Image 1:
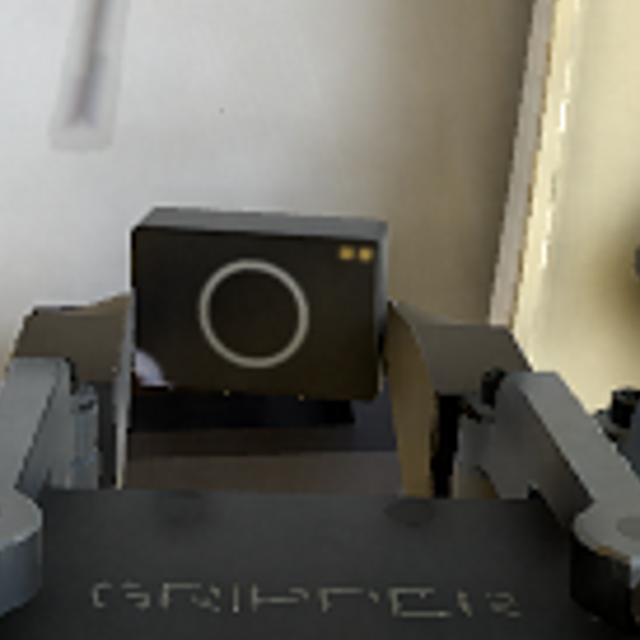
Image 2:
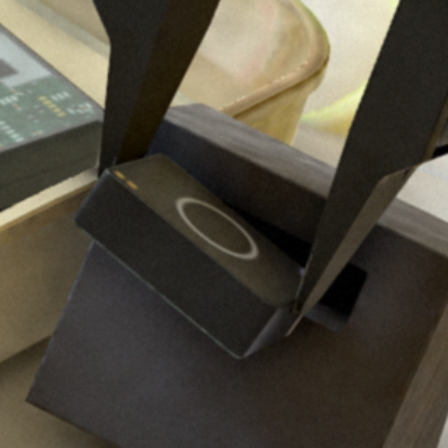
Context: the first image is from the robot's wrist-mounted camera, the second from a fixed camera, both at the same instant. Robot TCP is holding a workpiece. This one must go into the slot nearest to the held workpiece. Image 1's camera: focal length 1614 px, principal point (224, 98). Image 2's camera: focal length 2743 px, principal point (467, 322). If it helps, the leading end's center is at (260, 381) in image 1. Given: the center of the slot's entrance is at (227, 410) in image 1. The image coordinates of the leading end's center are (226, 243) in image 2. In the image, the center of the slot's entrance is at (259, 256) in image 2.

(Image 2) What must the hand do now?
Tilt the workpiece's rear end 2° toward the top of the picture and 4° toward the viewer, pivoting on its leading end. Twist it 13° anticlockwise, as seen from its rear end. Shift the workpiece 3.6 mm toward the bottom of the picture and 3.3 mm toward the viewer. Then push it straight in.
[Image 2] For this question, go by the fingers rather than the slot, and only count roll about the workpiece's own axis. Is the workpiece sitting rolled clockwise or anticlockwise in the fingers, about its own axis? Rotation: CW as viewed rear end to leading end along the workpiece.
clockwise
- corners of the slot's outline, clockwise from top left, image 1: (104, 396), (348, 389), (355, 425), (100, 433)
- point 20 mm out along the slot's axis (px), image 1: (223, 283)
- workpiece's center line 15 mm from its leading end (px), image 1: (260, 282)
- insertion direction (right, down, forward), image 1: [0.03, 0.96, 0.27]
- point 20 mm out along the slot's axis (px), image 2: (221, 267)
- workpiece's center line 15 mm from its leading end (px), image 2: (192, 256)
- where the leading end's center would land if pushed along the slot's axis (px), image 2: (235, 240)
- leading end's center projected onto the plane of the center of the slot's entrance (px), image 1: (260, 411)
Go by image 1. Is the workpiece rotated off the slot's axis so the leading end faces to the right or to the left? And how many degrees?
2° left
